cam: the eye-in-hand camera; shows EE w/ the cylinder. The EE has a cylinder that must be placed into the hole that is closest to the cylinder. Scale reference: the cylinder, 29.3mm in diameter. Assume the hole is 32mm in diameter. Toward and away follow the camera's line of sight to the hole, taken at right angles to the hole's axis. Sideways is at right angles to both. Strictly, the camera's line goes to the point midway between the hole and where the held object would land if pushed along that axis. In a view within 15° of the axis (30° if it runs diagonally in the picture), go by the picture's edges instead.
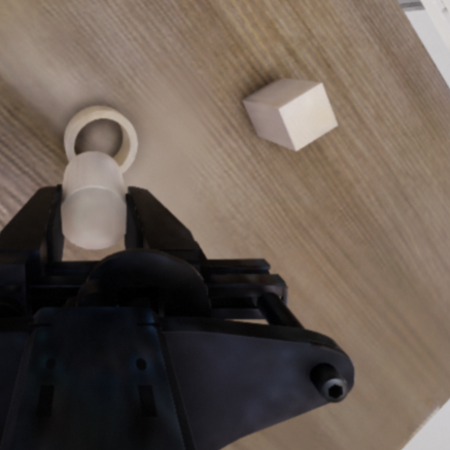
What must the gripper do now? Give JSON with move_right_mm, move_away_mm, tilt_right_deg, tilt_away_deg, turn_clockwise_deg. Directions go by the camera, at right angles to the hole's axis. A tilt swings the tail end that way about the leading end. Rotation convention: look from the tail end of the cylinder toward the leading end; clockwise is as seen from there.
{"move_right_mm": 12.3, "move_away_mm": -4.6, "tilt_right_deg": 11, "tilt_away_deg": 0, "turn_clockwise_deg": 0}

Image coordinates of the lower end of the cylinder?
(92, 177)

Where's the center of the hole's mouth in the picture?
(102, 146)

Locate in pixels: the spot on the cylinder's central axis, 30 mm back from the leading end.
(93, 218)

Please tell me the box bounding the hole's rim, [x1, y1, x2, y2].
[74, 118, 130, 174]

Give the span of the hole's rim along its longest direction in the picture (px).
58 px

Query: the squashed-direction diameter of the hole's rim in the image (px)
54 px

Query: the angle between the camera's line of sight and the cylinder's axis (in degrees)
31°

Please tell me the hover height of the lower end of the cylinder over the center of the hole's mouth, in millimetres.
17.6 mm

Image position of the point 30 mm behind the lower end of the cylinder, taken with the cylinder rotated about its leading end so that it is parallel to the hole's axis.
(106, 211)

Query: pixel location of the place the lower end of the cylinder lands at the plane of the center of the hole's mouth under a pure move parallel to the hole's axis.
(87, 163)
